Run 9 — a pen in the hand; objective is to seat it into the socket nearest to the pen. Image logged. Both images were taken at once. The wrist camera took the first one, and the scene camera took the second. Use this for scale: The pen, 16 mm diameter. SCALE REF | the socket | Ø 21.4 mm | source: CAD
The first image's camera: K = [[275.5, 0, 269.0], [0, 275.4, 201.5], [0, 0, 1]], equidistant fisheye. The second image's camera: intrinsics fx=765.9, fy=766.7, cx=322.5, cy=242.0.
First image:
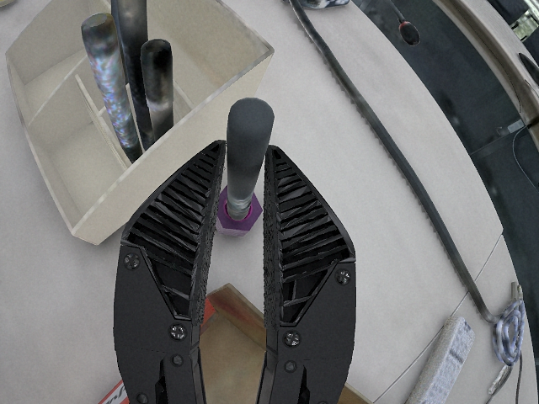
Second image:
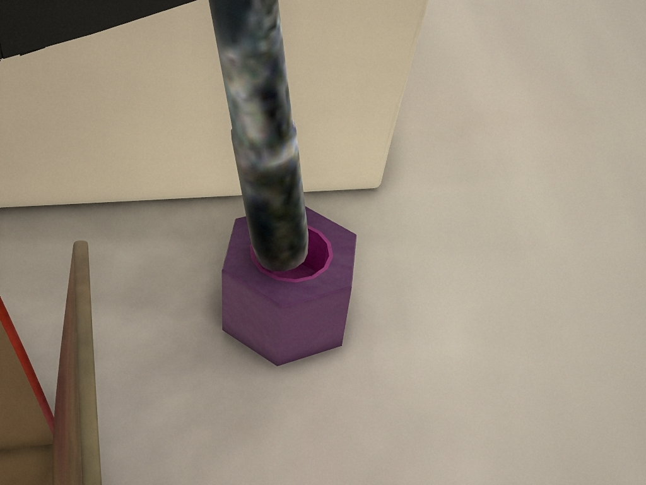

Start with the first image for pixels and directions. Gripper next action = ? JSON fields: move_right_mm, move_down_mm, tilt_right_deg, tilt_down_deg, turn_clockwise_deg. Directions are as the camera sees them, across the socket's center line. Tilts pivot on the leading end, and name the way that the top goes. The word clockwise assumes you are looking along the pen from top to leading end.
{"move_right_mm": 0.3, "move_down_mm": -4.1, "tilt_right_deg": 8, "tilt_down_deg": -4, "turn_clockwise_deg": 0}
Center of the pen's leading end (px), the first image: [237, 211]
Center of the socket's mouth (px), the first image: [238, 207]
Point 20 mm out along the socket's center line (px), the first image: [242, 199]
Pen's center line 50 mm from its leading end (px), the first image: [239, 195]
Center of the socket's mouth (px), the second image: [291, 250]
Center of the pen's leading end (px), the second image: [282, 255]
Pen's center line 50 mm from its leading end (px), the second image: [259, 103]
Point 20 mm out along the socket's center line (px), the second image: [295, 198]
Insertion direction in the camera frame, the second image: [-0.09, 0.70, 0.71]
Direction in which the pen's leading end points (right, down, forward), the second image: [0.07, 0.72, 0.69]
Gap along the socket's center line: 0.12 cm
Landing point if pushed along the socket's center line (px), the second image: [282, 258]
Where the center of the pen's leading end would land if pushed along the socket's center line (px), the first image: [237, 212]
